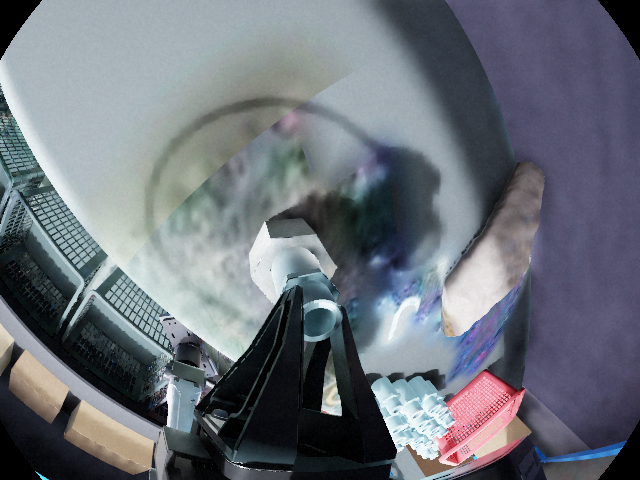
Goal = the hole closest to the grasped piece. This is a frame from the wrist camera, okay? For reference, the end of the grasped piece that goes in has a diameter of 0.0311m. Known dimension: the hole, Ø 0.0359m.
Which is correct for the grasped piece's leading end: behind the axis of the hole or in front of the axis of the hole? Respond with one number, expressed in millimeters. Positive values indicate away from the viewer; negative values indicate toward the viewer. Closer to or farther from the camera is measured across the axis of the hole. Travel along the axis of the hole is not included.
-4.7

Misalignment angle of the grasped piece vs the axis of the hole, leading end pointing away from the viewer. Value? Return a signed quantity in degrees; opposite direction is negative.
0

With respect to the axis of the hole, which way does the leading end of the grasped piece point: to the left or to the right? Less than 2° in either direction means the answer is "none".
none
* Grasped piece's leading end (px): (294, 268)
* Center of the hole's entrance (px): (295, 273)
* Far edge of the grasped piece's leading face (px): (302, 285)
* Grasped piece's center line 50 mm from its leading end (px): (312, 310)
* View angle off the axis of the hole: 29°
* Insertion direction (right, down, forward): [-0.28, -0.32, 0.90]
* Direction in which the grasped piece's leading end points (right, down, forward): [-0.27, -0.33, 0.90]
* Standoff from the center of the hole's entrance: 1.1 mm
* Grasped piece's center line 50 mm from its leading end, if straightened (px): (313, 309)
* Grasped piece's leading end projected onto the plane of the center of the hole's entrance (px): (293, 267)
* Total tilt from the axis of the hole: 1°
